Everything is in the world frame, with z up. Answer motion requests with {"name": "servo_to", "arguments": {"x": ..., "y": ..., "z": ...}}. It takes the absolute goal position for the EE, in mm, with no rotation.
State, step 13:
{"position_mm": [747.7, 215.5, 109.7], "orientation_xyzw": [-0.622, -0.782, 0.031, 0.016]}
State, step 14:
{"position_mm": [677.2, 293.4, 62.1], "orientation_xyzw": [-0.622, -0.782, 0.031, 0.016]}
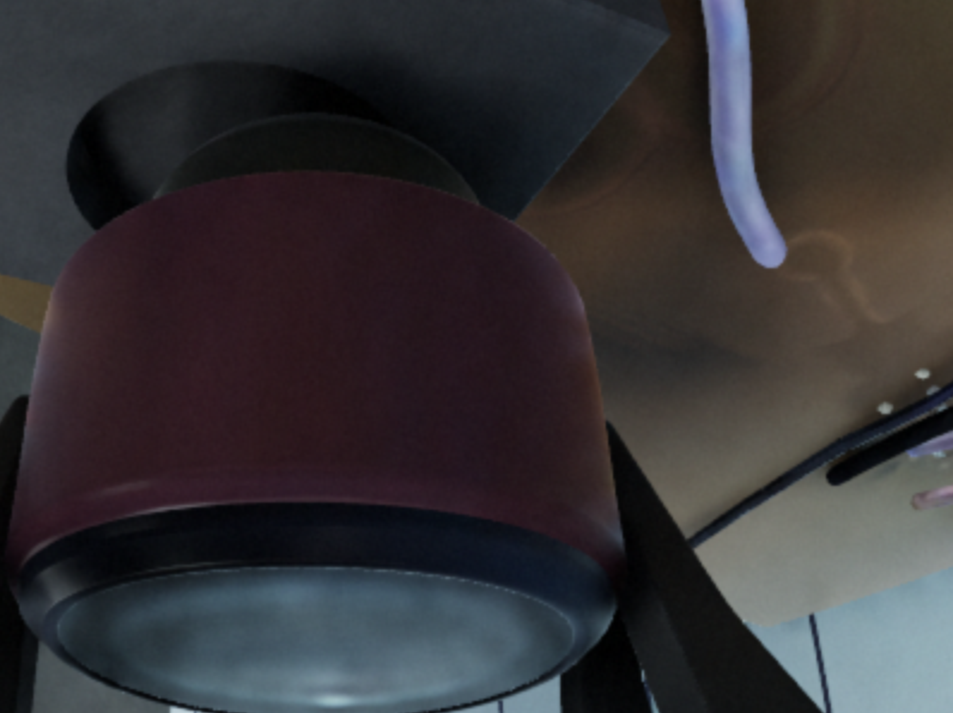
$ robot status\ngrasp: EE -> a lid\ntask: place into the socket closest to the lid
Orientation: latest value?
[-0.622, -0.782, 0.031, 0.016]
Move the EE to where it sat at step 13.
{"name": "servo_to", "arguments": {"x": 747.7, "y": 215.5, "z": 109.7}}
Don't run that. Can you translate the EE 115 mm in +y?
{"name": "servo_to", "arguments": {"x": 677.2, "y": 408.4, "z": 62.1}}
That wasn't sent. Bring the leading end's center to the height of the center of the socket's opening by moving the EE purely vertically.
{"name": "servo_to", "arguments": {"x": 677.2, "y": 293.4, "z": 60.3}}
